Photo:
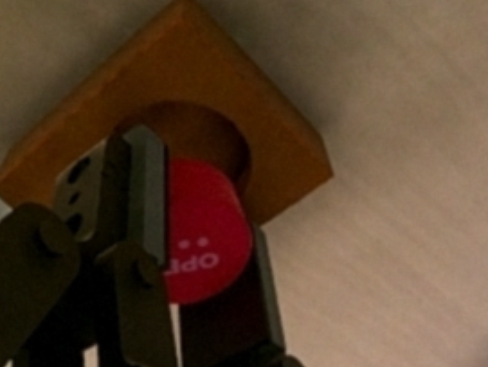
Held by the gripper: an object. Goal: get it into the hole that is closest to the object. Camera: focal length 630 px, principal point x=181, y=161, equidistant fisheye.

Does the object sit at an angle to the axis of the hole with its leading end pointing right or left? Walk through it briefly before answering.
Leading end at x=173, y=214
10 mm back along its center line: x=182, y=242
If it were straight, that would be at x=171, y=243
The difference has a component of 10.6 px right
At about 4.79 px/mm, that's 10.6 / 4.79 = 2.2 mm
Its tail end leans asin(2.2 / 10) = 13° that way, so its leading end points left
Answer: Left

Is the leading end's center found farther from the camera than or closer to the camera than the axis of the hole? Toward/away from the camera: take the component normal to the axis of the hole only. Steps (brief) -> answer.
Leading end at x=173, y=214, hole at x=176, y=167
Gap along the axis ≈ 11.3 mm
Pushed straight in, it lands at x=176, y=186
Its miss has a component of 18.6 px farther from the camera
Scale that way ≈ 3.57 px/mm
Offset = 18.6 / 3.57 = 5.2 mm
Answer: Farther

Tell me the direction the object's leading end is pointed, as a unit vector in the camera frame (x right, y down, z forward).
[-0.19, -0.51, 0.84]

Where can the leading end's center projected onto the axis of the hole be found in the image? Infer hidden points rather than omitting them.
x=174, y=195
